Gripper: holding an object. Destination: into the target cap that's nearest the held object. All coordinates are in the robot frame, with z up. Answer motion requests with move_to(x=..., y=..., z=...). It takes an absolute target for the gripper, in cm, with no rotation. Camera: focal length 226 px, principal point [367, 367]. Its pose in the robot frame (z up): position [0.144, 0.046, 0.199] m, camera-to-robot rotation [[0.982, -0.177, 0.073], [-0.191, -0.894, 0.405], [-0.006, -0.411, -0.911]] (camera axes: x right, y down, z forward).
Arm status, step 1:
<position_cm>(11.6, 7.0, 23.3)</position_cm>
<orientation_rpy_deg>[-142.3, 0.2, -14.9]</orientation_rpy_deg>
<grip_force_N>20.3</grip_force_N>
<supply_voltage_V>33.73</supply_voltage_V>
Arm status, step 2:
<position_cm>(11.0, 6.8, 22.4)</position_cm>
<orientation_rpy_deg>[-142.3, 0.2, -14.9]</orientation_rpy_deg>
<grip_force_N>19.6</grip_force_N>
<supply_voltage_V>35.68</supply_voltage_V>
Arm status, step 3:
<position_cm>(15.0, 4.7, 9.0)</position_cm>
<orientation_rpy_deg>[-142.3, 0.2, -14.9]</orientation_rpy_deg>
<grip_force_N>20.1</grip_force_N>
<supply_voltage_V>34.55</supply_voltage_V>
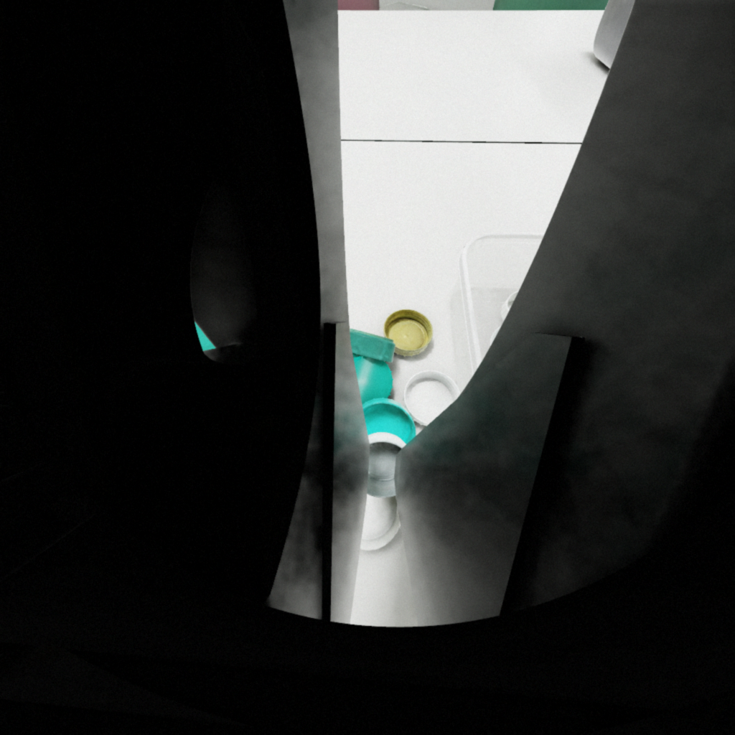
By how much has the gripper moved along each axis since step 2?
(4.0, -2.1, -13.4)
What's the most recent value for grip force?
20.1 N
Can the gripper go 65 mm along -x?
move_to(x=8.5, y=4.7, z=9.0)
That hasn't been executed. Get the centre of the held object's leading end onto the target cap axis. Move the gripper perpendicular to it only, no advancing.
move_to(x=14.9, y=4.3, z=8.7)
